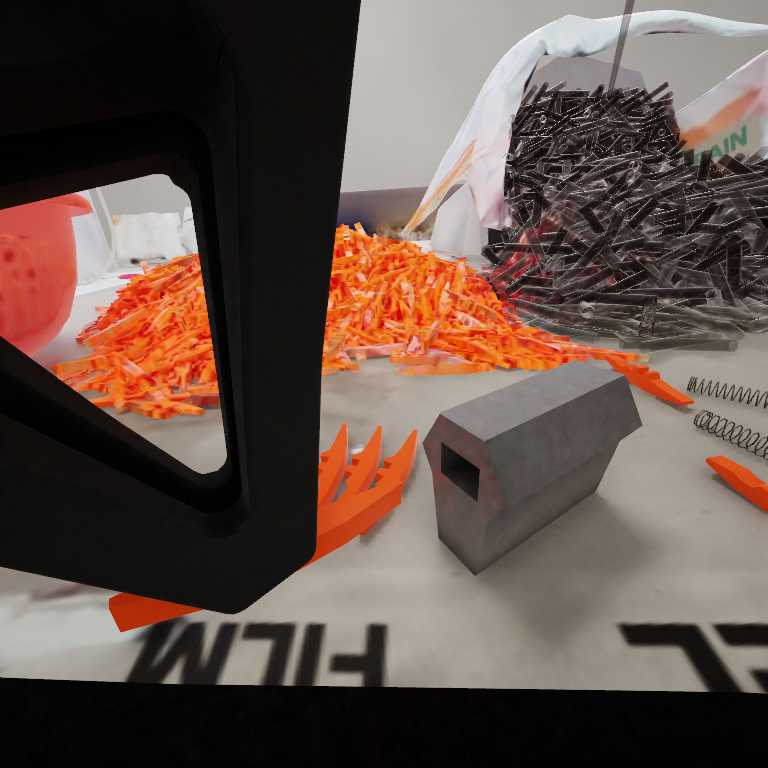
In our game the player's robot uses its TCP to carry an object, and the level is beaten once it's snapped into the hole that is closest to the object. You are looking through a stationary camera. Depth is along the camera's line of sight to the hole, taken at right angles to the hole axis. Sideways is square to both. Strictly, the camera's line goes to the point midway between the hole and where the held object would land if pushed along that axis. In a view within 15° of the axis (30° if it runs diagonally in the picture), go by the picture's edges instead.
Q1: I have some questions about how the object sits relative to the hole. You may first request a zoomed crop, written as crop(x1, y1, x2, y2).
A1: crop(270, 350, 520, 600)
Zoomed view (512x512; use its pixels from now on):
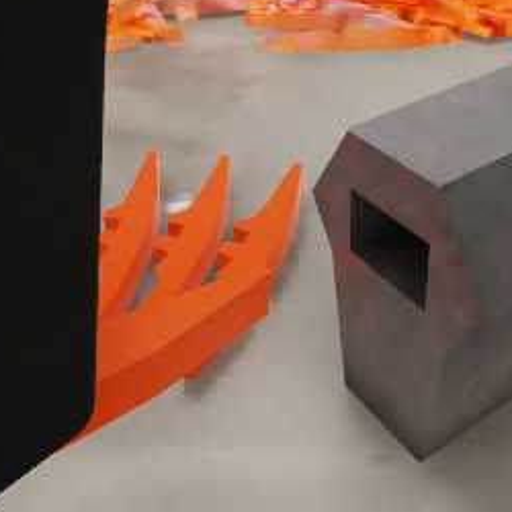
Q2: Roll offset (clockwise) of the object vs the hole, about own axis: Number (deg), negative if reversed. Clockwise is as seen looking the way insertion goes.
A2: 3
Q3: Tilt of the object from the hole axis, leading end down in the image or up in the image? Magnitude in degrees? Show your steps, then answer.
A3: Leading end at (266, 289)
10 mm back along its center line: (177, 327)
If it were straight, that would be at (177, 332)
The difference has a component of 5.0 px up in the image
At about 11.13 px/mm, that's 5.0 / 11.13 = 0.4 mm
Its rear end leans asin(0.4 / 10) = 2° that way, so its leading end points down in the image
So: down, 2 deg
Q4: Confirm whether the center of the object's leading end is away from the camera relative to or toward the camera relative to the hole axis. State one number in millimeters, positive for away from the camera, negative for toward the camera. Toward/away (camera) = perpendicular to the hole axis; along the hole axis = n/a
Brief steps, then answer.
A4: Leading end at (266, 289), hole at (386, 247)
Gap along the axis ≈ 15.7 mm
Pushed straight in, it lands at (385, 231)
Its miss has a component of 6.4 px toward the camera
Scale that way ≈ 4.94 px/mm
Offset = 6.4 / 4.94 = 1.3 mm
So: -1.3
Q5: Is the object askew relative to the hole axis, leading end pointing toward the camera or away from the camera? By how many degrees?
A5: away, 3 deg
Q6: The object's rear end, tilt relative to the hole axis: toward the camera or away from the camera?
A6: toward
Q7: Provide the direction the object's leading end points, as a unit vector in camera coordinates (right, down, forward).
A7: [0.85, -0.21, 0.48]
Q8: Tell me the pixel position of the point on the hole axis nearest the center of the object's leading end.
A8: (268, 306)
